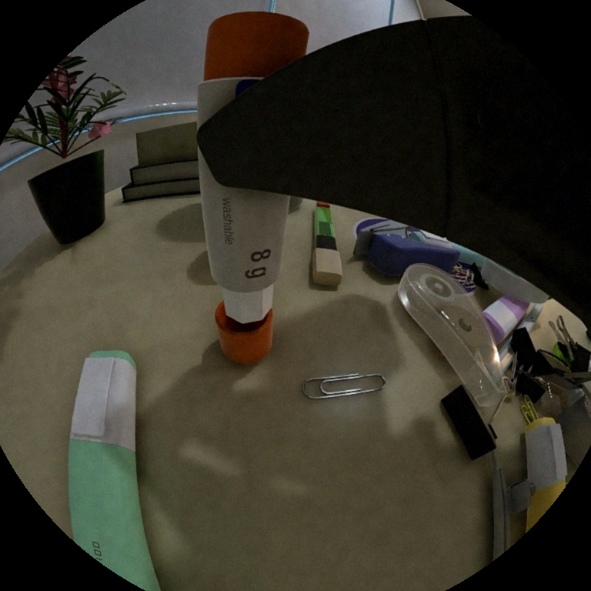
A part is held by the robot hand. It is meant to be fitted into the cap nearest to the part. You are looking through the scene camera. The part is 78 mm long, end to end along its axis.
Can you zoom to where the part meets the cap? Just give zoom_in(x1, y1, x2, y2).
zoom_in(100, 140, 330, 370)
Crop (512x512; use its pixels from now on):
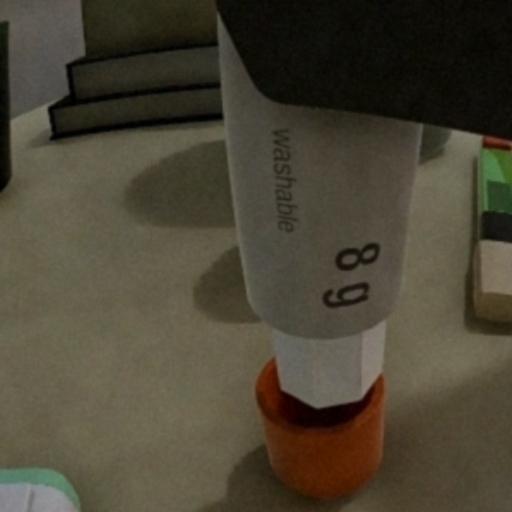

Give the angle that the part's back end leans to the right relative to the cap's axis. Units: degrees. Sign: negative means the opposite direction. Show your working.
Lower end at (327, 363)
30 mm back along its center line: (323, 194)
If it were straight, that would be at (322, 180)
The difference has a component of 0.5 px to the right
At about 8.57 px/mm, that's 0.5 / 8.57 = 0.1 mm
Its back end leans asin(0.1 / 30) = 0° that way
Answer: 0

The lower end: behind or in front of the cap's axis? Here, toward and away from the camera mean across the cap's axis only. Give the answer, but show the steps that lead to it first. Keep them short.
Lower end at (327, 363), cap at (319, 384)
Gap along the axis ≈ 5.7 mm
Pushed straight in, it lands at (329, 389)
Its miss has a component of 5.1 px toward the viewer
Scale that way ≈ 4.46 px/mm
Offset = 5.1 / 4.46 = 1.1 mm
Answer: In front

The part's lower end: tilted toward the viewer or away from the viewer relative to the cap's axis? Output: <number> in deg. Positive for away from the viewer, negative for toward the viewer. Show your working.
If it were straight, the part would be seen about 46° from end-on
It's seen about 40° from end-on
Its back end leans 46 - 40 = 6° toward the viewer, so its lower end points away from the viewer
Answer: 6

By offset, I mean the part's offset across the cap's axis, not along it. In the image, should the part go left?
Yes

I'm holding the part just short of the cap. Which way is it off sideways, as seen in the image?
Right.
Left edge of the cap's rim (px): (263, 388)
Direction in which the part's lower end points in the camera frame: [-0.13, 0.66, 0.74]
